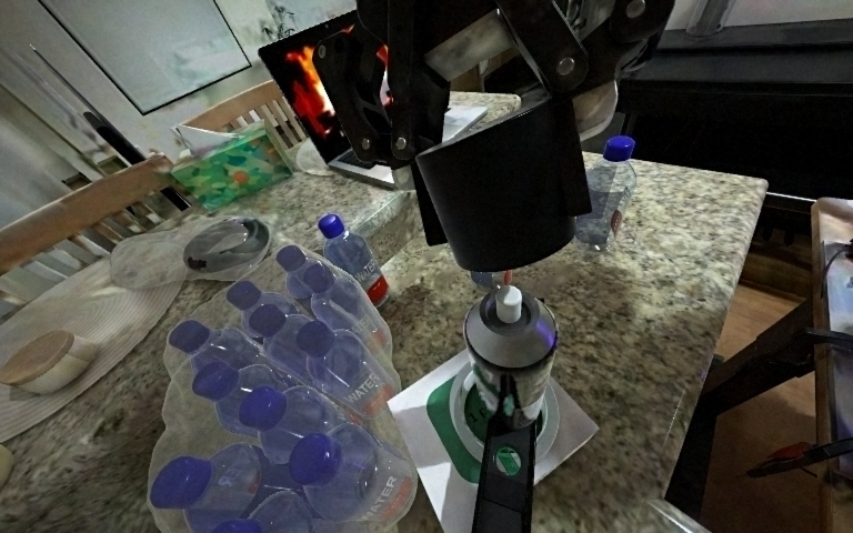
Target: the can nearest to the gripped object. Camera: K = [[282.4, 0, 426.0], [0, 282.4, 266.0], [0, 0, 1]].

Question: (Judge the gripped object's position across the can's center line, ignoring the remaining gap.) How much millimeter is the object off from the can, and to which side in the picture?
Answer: 1 mm to the right
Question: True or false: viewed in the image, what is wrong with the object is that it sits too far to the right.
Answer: True
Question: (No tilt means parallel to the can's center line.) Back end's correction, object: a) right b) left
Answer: a
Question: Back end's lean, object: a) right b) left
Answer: b
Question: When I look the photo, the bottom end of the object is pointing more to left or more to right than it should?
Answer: right
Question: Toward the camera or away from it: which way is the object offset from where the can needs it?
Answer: Away
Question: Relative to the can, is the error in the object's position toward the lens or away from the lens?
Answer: Away from the lens
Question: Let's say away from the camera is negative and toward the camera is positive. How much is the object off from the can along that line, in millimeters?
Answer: -11 mm
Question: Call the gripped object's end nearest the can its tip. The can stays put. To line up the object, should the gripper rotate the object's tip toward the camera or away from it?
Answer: Rotate the tip 20° away from the camera.
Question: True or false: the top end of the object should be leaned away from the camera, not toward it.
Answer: False
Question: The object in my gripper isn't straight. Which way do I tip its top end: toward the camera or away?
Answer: Toward the camera.
